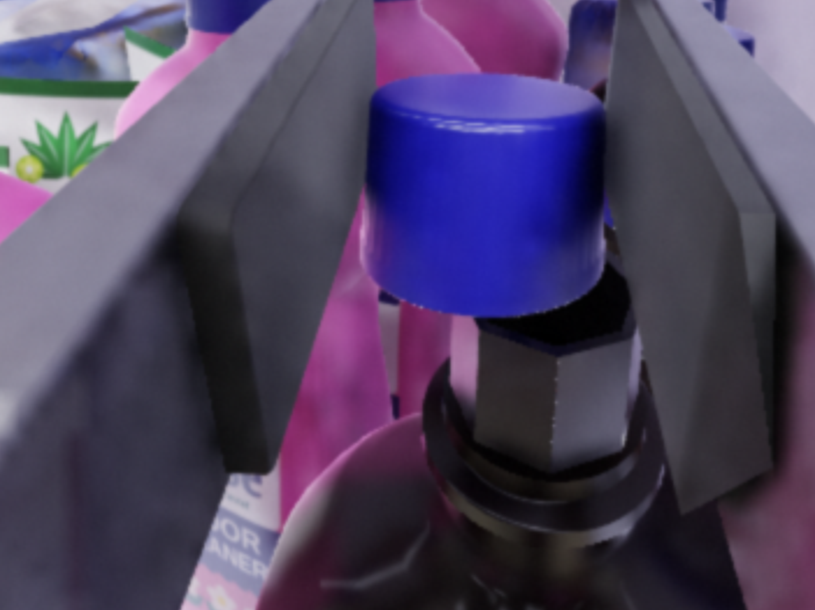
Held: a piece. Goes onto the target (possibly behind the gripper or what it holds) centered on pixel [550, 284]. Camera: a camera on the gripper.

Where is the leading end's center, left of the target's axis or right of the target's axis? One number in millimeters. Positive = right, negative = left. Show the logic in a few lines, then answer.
Leading end at [481, 250], target at [550, 284]
Gap along the axis ≈ 4.2 mm
Pushed straight on, it lands at [480, 281]
Its miss has a component of 70.3 px left
Scale that way ≈ 8.36 px/mm
Offset = 70.3 / 8.36 = 8.4 mm
Answer: -8.4
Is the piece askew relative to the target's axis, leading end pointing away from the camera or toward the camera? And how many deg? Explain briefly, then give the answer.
If it were straight, the piece would be seen about 58° from end-on
It's seen about 64° from end-on
Its upper end leans 64 - 58 = 6° away from the camera, so its leading end points toward the camera
Answer: Toward, 6 deg
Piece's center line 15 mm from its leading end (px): [486, 126]
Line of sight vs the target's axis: 55 deg
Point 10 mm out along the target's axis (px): [556, 208]
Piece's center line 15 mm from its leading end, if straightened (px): [487, 131]
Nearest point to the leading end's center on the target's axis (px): [552, 253]
